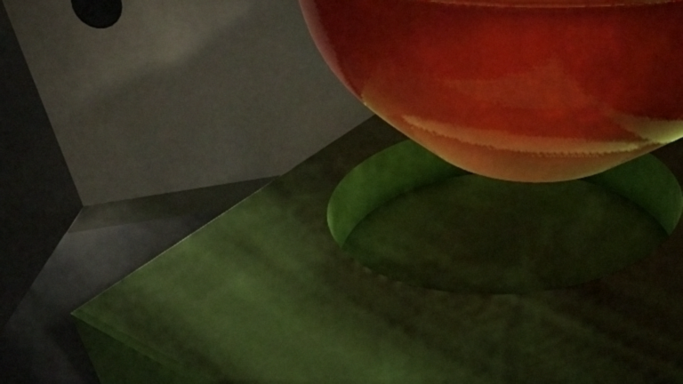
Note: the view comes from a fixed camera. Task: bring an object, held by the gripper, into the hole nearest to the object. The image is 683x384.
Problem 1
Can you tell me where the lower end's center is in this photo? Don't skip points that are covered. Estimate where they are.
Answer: [525, 122]
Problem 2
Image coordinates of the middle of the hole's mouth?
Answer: [493, 190]
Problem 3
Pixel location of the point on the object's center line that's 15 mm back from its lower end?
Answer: [530, 62]
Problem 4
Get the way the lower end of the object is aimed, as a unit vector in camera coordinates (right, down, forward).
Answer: [0.09, 0.81, 0.58]
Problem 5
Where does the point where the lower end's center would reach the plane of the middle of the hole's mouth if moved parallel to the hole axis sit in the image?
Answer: [527, 179]
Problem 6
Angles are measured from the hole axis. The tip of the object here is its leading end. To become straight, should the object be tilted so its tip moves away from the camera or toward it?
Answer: It should be tilted so its tip moves toward the camera.
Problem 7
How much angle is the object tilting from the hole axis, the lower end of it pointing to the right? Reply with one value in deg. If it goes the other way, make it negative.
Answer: -5.4
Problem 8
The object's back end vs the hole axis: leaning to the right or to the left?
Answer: Right
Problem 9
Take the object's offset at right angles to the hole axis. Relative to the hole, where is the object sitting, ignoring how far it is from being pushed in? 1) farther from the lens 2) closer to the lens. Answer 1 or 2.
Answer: 1
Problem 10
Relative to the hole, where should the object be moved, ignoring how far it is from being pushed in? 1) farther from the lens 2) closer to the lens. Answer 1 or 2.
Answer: 2
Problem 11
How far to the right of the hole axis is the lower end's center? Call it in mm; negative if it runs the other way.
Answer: 8
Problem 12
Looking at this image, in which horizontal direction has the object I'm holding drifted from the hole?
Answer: To the right.
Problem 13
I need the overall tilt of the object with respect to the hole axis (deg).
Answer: 8.7
